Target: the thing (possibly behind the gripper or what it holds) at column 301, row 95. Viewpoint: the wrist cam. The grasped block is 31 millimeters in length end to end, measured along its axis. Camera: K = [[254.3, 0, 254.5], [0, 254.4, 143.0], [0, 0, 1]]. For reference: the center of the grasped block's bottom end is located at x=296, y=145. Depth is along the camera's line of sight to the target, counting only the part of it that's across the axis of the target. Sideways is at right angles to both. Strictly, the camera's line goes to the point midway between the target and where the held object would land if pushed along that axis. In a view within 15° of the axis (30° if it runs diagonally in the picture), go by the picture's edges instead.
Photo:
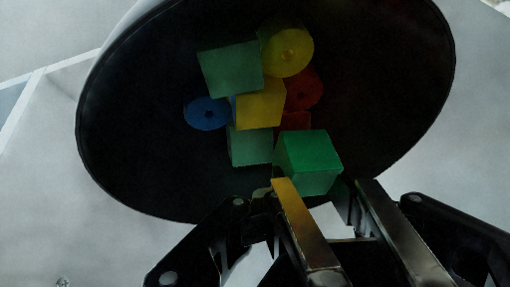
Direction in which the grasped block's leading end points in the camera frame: [-0.18, -0.77, 0.61]
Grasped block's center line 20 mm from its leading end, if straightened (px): x=305, y=169

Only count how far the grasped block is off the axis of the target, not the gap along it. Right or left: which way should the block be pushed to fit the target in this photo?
It should be pushed to the right.

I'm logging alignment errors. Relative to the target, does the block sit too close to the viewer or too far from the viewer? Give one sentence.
It sits too far from the viewer.

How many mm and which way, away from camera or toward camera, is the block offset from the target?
14.8 mm away from the camera.
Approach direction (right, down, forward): [-0.19, -0.77, 0.60]

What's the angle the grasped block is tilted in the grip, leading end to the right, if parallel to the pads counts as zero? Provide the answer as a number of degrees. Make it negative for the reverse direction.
-9.3
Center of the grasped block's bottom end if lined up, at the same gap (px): x=313, y=124
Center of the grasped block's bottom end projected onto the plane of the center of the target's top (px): x=286, y=117

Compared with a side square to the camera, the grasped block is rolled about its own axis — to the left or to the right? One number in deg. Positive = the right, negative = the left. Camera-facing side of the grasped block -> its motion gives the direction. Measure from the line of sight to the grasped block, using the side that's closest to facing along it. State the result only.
+27.3
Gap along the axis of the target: 26.9 mm

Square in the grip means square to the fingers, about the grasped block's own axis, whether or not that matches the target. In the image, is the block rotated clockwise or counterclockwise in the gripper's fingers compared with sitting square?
clockwise
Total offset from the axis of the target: 21.2 mm
